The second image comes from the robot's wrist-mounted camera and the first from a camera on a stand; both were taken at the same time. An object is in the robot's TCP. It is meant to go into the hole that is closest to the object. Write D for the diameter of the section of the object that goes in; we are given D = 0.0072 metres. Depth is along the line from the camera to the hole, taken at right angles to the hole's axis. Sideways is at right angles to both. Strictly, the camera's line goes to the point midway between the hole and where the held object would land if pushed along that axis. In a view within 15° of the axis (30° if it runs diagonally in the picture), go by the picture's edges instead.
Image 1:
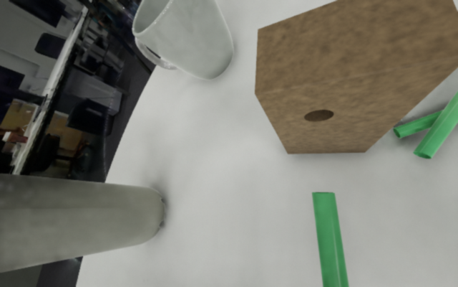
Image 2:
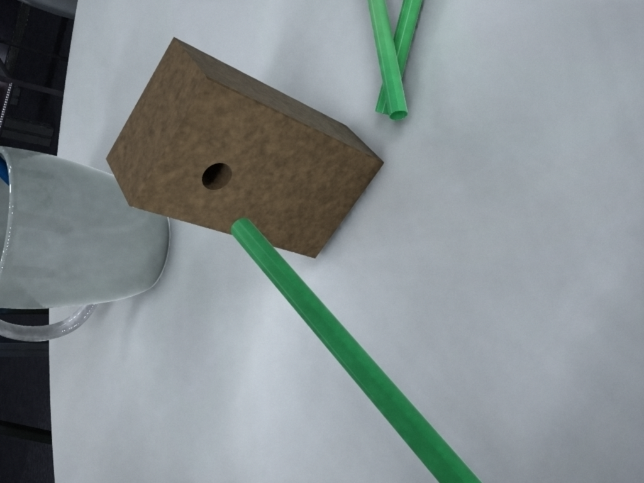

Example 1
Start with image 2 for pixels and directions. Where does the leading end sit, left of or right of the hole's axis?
Left
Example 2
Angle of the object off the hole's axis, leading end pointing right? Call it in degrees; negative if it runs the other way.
-5
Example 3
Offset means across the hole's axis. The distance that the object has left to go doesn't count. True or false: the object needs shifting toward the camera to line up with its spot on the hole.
False
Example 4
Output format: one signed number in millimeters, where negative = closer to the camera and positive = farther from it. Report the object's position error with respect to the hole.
-4
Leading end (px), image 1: (322, 192)
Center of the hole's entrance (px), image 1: (318, 116)
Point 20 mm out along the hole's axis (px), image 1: (321, 161)
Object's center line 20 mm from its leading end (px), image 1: (331, 256)
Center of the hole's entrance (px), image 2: (217, 176)
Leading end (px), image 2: (240, 227)
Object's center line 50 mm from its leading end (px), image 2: (328, 328)
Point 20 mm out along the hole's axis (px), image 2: (239, 208)
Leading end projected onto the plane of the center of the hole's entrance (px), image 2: (205, 174)
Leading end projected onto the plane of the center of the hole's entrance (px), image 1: (317, 111)
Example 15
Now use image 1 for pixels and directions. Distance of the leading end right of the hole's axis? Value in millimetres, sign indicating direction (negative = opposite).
0
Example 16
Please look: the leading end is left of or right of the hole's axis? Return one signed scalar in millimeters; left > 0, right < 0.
0
